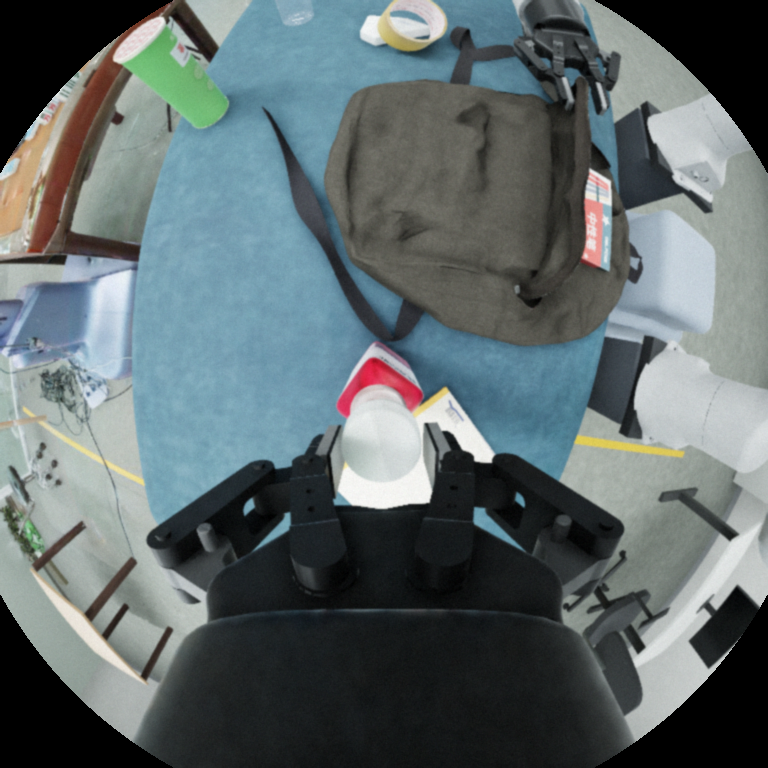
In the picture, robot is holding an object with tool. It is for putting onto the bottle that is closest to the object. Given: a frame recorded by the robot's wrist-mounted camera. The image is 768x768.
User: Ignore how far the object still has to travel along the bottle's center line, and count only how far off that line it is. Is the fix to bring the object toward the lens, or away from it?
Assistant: Away from the lens, 5 mm.
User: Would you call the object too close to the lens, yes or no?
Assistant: Yes
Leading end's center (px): [381, 434]
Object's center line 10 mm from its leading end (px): [381, 441]
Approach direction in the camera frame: [-0.01, -0.23, 0.97]
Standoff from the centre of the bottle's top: 31 mm
